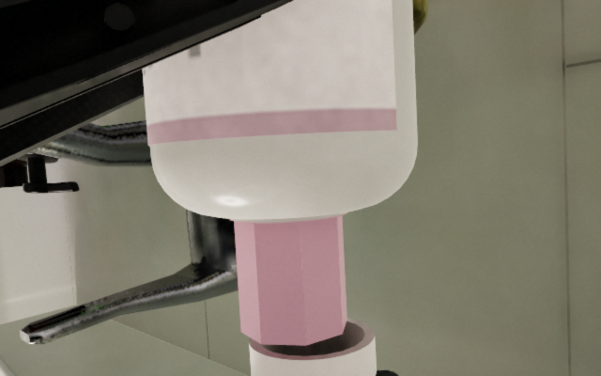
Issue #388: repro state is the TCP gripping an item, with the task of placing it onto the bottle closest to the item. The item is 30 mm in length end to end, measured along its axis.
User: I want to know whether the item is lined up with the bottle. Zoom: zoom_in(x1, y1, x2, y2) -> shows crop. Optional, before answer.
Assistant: zoom_in(230, 146, 460, 376)
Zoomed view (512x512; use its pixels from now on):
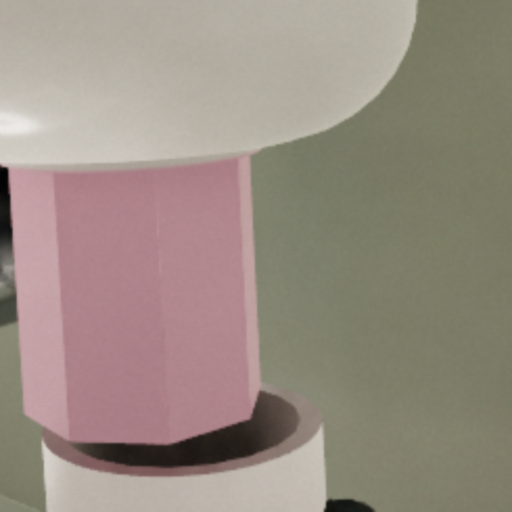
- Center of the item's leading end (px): (181, 421)
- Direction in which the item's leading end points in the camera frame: [-0.06, -1.00, -0.05]
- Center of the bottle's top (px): (145, 400)
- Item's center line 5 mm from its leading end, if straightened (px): (184, 478)
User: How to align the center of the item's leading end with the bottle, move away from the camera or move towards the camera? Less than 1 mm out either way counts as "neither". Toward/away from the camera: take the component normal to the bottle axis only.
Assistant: Towards
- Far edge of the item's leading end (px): (177, 378)
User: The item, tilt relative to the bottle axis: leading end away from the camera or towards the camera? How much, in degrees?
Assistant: 1.2 degrees away
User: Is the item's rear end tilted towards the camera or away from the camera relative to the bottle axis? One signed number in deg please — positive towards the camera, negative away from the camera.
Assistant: 1.2
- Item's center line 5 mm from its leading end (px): (185, 479)
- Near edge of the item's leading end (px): (187, 476)
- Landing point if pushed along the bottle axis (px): (178, 367)
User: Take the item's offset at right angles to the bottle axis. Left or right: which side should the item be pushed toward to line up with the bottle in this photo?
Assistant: left
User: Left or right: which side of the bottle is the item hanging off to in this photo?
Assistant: right
